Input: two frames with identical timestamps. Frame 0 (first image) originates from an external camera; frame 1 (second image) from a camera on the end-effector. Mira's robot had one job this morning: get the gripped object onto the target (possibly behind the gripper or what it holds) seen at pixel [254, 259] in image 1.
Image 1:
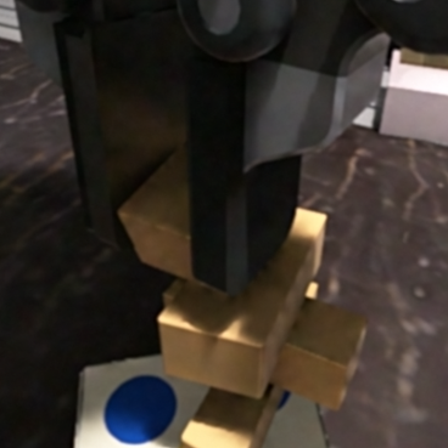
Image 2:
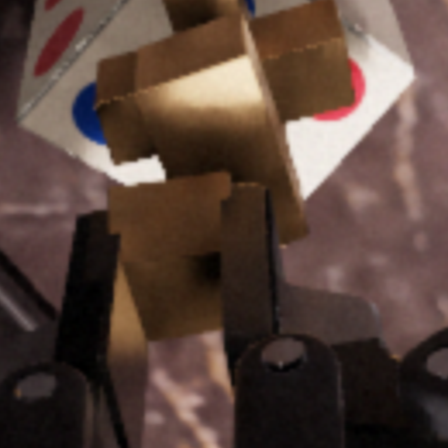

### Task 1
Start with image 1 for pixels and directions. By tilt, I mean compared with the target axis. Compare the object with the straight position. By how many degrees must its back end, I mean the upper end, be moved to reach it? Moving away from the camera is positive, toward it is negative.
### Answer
+12°
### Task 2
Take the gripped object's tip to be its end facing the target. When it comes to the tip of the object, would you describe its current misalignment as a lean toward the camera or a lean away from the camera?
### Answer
Away
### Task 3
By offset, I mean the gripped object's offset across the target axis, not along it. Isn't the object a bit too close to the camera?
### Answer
No
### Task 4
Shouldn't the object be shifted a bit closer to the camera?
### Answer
Yes
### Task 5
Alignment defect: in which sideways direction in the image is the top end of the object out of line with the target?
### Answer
Left
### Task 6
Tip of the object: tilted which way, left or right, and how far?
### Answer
9° to the right
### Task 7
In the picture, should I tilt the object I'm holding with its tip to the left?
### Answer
Yes
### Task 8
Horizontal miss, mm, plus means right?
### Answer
-7.6 mm
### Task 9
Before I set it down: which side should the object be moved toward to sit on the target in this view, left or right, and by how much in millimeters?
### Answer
Right, 7.6 millimeters
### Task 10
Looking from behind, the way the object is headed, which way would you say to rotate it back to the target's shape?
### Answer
Counterclockwise.
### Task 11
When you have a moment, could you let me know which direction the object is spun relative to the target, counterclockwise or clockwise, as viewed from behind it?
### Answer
Clockwise
